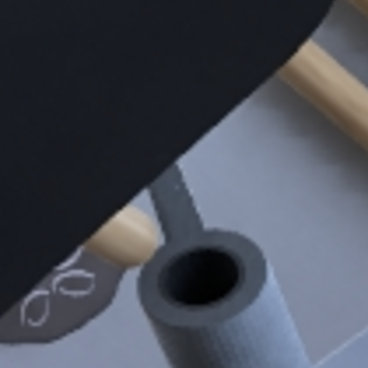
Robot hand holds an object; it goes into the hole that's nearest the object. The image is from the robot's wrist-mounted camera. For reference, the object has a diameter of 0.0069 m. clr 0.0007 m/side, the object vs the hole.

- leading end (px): [135, 243]
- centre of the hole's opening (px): [201, 277]
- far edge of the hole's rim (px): [190, 252]
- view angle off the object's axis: 39°
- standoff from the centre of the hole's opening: 4.2 mm
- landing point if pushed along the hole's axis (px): [146, 267]
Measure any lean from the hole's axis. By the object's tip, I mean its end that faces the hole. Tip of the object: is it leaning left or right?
Right.
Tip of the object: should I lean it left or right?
Left.
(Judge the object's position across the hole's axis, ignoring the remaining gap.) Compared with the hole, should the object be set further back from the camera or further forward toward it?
Further forward
